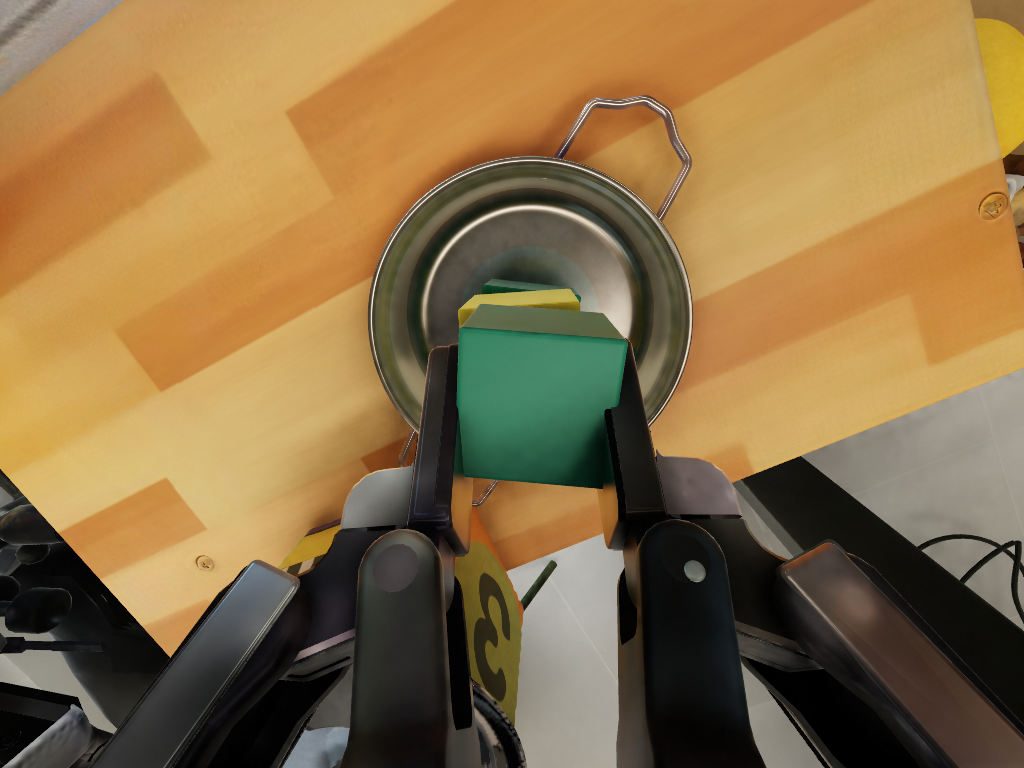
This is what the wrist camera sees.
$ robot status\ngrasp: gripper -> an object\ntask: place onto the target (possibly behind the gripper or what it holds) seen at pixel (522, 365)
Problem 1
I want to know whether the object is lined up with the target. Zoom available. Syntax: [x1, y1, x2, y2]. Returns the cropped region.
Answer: [400, 240, 700, 540]
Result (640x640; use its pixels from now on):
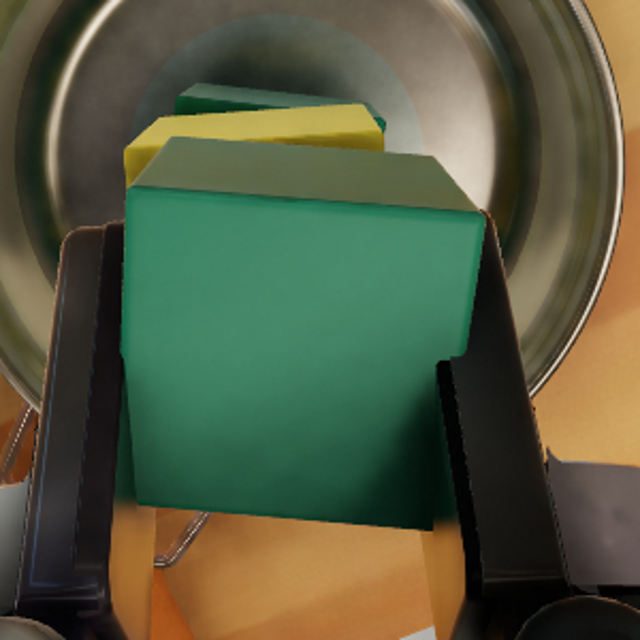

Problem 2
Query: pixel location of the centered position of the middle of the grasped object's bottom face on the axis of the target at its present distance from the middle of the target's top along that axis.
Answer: (260, 269)

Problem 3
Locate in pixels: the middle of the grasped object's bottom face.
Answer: (290, 273)

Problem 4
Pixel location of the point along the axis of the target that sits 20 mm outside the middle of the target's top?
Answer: (255, 321)

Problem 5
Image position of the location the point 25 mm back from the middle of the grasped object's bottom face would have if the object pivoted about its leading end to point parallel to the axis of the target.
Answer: (291, 348)

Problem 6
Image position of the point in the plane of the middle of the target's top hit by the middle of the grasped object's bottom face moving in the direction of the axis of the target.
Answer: (290, 270)

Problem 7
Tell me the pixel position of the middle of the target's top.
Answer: (260, 266)

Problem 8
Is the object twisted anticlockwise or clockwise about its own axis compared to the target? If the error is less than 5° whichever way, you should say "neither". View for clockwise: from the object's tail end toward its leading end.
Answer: clockwise

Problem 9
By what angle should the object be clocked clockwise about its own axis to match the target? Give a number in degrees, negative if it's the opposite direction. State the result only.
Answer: -8.1

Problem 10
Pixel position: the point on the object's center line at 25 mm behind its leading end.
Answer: (290, 351)

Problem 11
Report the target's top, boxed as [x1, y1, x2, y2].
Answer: [120, 129, 393, 392]

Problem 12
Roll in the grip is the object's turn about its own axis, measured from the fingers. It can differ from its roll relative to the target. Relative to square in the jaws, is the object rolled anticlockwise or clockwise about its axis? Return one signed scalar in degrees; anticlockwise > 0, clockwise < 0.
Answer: -7.3
